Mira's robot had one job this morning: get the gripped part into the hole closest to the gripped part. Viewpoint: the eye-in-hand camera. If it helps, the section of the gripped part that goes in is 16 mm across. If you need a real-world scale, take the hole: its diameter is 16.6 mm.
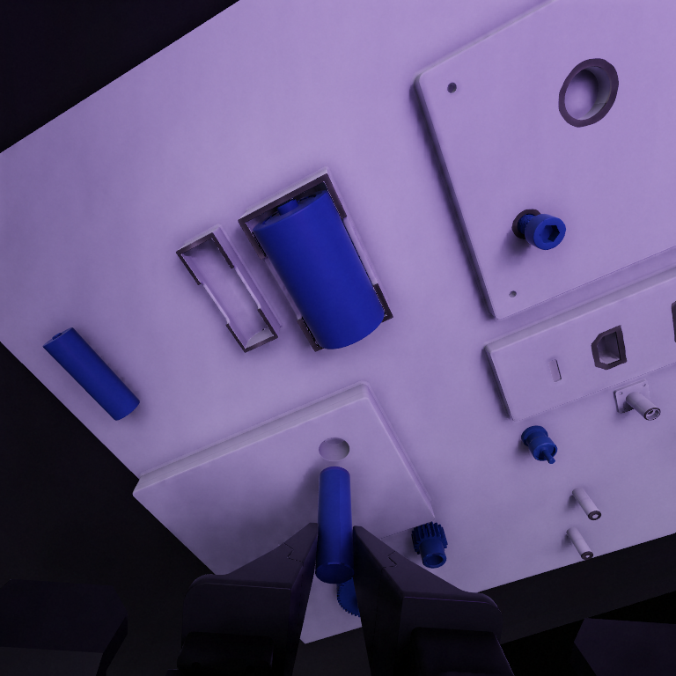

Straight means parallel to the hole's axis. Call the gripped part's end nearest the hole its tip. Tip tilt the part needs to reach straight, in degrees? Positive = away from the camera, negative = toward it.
+3.8°

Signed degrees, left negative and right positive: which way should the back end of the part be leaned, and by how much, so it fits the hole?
+1.6°

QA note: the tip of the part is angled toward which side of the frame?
Right

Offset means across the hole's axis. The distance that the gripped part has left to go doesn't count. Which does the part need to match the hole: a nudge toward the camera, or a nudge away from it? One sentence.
It needs a nudge toward the camera.

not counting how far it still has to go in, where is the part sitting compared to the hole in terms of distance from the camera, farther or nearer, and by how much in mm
farther, 2.8 mm

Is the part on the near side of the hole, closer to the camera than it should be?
No
